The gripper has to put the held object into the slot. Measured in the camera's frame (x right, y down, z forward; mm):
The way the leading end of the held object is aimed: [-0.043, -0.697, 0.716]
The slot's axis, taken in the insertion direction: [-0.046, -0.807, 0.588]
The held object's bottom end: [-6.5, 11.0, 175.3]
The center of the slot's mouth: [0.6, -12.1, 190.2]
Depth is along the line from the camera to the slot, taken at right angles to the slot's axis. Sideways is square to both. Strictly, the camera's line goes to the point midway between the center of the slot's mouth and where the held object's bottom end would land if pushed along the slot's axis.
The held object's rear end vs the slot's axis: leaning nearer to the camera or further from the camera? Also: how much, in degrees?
Nearer, 10°

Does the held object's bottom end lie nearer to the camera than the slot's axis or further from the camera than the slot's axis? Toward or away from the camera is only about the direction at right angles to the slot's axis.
Further

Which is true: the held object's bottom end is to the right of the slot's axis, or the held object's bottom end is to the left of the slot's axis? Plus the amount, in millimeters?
Left, 8.4 mm
